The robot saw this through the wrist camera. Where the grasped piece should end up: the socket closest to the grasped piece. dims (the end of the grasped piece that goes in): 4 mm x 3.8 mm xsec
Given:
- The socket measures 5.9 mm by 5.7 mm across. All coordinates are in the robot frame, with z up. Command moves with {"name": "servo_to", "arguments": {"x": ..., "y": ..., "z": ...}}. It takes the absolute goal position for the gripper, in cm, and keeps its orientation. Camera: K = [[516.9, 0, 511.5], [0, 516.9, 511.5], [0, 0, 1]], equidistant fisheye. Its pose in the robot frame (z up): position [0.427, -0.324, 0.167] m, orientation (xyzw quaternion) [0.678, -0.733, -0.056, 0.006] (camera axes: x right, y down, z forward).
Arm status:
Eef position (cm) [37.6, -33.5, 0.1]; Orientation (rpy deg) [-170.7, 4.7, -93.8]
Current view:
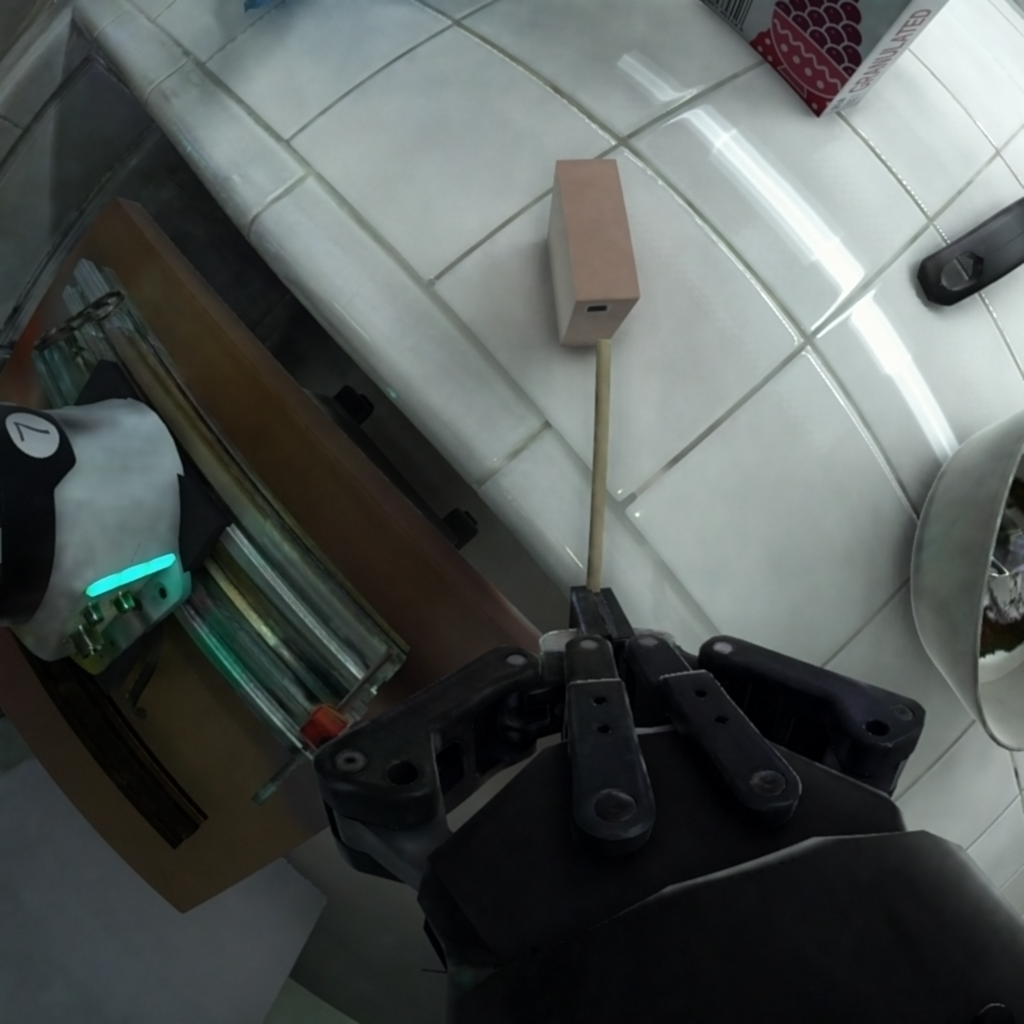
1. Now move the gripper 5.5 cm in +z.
{"name": "servo_to", "arguments": {"x": 37.6, "y": -33.5, "z": 5.6}}
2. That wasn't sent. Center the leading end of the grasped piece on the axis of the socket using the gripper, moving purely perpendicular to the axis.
{"name": "servo_to", "arguments": {"x": 37.6, "y": -33.4, "z": 0.1}}
